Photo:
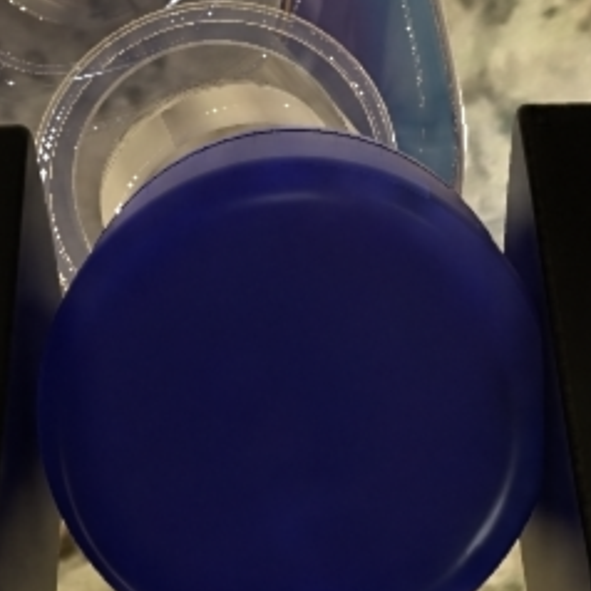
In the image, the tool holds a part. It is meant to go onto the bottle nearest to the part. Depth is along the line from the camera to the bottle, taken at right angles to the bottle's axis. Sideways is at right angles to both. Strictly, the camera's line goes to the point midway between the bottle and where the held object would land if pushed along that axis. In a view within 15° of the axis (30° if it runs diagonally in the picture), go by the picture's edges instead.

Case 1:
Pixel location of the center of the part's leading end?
(297, 347)
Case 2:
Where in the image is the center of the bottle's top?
(254, 254)
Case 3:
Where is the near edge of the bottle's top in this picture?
(183, 117)
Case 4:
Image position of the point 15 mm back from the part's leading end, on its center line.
(298, 394)
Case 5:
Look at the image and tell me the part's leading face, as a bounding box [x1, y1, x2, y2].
[72, 124, 517, 561]
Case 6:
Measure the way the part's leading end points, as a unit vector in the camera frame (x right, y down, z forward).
[-0.06, -0.17, 0.98]
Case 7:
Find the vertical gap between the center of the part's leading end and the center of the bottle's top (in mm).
20.8
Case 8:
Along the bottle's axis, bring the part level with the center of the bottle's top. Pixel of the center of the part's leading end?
(247, 251)
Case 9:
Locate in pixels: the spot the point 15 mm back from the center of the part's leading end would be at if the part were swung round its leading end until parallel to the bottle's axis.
(343, 438)
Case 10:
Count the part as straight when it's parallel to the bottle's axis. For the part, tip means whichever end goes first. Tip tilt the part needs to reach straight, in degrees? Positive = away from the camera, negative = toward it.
-15°
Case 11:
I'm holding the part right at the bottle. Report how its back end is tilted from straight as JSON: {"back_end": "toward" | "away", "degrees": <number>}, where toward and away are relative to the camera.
{"back_end": "toward", "degrees": 15}
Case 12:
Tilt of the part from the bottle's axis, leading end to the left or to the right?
Right
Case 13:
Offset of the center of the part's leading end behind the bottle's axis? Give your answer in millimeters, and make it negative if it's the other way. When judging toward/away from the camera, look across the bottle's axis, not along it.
-0.5
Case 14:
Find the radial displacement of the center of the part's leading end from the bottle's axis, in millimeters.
0.6
